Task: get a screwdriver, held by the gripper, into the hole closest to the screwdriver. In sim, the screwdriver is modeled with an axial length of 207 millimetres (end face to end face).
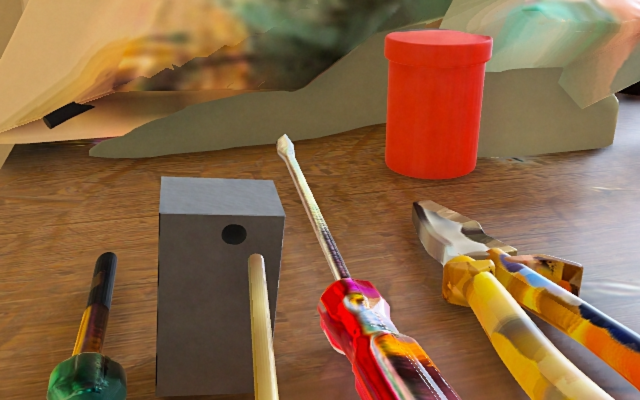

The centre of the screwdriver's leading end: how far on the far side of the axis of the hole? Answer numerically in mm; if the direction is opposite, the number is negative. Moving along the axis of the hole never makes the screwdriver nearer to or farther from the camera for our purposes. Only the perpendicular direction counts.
-1.9
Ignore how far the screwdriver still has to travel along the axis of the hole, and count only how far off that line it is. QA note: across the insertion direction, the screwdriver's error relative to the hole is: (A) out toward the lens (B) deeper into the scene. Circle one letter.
A
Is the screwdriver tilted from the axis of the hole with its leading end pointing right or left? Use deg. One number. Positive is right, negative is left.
6
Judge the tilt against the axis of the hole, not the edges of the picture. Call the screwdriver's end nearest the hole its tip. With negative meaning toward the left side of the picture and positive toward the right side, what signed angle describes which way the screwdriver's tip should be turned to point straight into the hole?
-6°
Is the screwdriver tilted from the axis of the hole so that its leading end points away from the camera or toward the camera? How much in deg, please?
Away, 5 degrees
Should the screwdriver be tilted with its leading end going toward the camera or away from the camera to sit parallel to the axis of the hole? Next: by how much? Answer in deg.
Toward, 5 degrees
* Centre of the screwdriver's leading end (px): (256,260)
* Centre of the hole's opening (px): (234,234)
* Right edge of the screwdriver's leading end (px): (264,258)
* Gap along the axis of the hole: 22.8 mm
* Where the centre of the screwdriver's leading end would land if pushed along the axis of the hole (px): (248,225)
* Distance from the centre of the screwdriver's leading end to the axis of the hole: 5.2 mm
